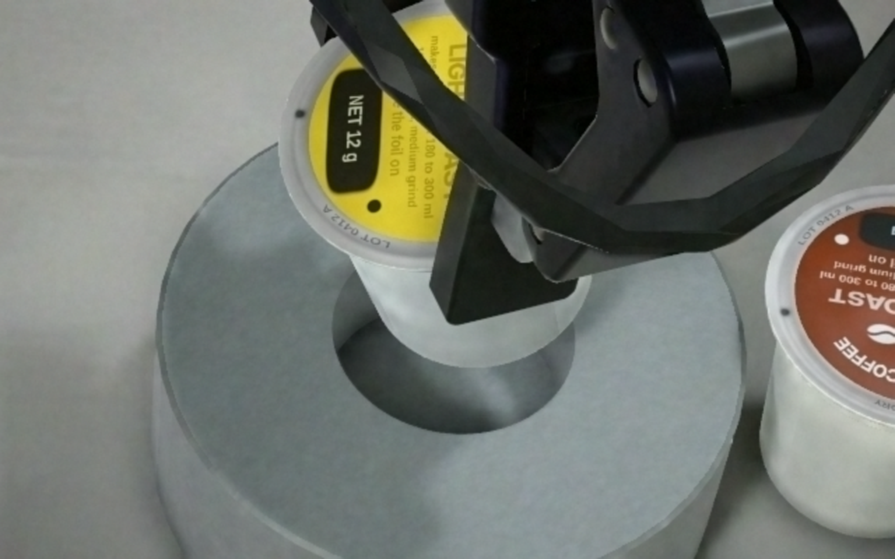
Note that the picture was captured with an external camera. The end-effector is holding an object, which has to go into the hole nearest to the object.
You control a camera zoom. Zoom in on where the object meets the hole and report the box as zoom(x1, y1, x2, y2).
zoom(290, 20, 740, 470)
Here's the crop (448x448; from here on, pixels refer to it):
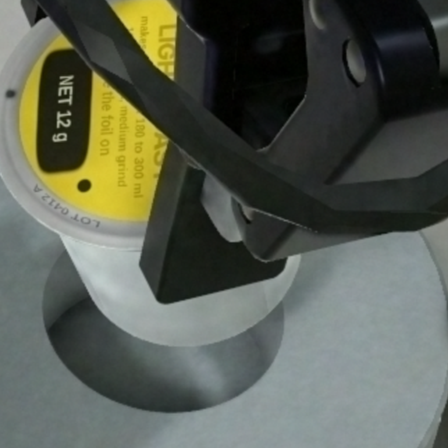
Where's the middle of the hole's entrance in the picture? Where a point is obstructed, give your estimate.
(163, 311)
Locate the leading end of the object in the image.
(192, 250)
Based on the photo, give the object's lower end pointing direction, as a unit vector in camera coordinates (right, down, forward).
[0.16, 0.49, 0.86]
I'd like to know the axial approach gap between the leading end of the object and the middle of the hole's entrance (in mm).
10.0
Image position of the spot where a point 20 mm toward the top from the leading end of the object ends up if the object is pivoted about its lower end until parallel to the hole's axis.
(205, 177)
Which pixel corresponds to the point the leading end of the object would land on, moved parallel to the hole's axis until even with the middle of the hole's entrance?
(185, 286)
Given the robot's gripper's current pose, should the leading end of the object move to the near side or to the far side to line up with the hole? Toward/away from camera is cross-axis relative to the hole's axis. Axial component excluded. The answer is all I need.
Near side
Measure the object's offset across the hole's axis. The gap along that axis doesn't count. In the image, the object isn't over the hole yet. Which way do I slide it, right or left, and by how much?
Left, 2.9 mm
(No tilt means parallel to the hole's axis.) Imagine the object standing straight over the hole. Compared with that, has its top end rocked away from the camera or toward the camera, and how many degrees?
Toward the camera, 9 degrees.
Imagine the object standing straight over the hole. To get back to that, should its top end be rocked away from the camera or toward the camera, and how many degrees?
Away from the camera, 9 degrees.
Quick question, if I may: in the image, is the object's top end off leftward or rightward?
It is off 14° leftward.
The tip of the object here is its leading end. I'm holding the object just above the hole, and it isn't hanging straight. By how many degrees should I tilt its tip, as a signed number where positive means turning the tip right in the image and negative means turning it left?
-14°
